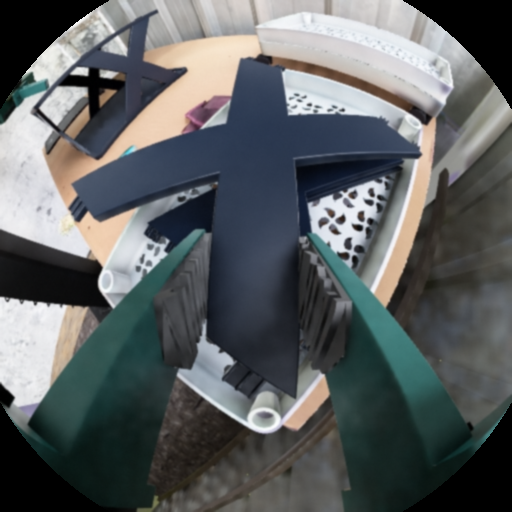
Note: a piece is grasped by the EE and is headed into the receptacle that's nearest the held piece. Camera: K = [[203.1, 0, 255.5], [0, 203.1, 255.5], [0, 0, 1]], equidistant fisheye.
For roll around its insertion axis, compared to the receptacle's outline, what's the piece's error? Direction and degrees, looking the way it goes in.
Clockwise 5°
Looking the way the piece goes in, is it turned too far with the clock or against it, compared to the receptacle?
With it
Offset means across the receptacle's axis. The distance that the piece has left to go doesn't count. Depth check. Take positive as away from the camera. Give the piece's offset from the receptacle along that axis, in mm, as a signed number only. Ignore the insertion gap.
-7.4
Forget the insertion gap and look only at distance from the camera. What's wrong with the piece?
Too close to the camera.
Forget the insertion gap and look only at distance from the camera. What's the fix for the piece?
Move it away from the camera.
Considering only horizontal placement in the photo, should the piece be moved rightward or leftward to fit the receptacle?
It should be moved rightward.
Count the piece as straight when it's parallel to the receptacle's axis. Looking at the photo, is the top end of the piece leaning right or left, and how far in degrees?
Right, 11°
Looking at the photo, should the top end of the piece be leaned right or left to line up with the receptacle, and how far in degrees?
Left, 11°
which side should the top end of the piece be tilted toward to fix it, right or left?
left
